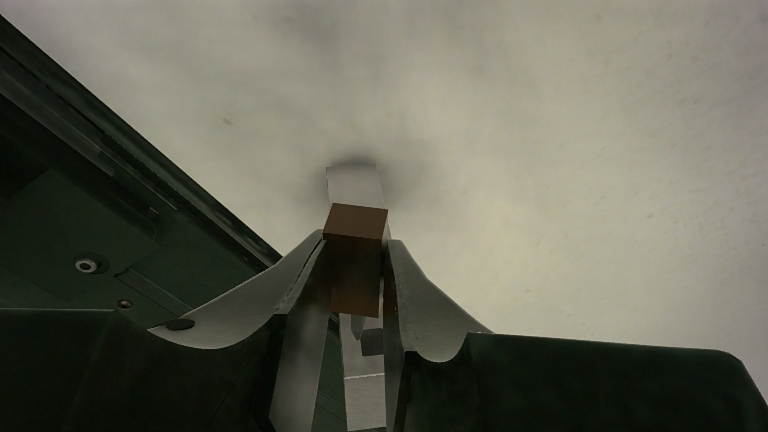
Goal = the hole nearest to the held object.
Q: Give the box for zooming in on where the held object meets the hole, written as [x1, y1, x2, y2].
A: [310, 290, 420, 400]
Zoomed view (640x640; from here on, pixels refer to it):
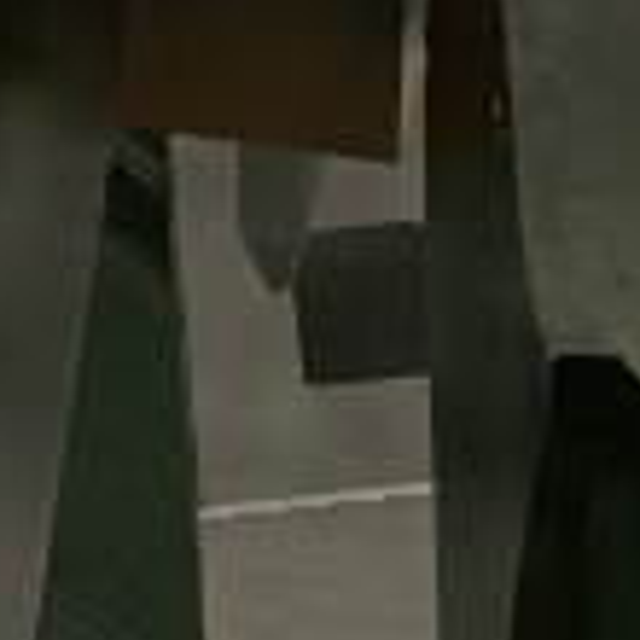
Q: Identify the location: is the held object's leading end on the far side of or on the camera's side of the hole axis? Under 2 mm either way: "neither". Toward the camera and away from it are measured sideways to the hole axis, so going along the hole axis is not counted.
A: neither
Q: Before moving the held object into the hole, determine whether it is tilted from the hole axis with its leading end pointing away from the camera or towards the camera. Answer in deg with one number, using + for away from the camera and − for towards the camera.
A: 0
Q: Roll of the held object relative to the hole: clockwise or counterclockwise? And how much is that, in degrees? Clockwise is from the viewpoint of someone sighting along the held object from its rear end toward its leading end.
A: clockwise, 16°
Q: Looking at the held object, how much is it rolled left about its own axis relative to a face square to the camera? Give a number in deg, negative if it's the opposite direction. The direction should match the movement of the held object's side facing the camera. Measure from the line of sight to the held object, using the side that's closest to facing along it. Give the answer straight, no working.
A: 11
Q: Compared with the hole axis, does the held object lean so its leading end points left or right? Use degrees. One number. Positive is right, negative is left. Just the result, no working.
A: -1
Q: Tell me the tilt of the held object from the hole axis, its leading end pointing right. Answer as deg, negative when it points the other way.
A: -1
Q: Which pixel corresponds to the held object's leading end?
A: (281, 268)
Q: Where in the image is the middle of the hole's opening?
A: (365, 301)
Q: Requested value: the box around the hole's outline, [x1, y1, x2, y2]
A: [285, 219, 448, 388]
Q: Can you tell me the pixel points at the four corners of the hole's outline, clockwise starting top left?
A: (285, 233), (423, 219), (448, 372), (304, 388)
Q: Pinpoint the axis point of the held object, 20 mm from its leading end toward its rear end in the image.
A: (281, 54)
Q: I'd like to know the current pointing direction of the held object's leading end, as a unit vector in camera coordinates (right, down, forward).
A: [-0.03, 0.75, 0.66]
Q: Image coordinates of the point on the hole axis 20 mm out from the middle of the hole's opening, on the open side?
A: (365, 94)
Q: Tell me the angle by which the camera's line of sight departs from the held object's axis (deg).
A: 35°
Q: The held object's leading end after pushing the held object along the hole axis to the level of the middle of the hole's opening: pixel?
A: (282, 300)
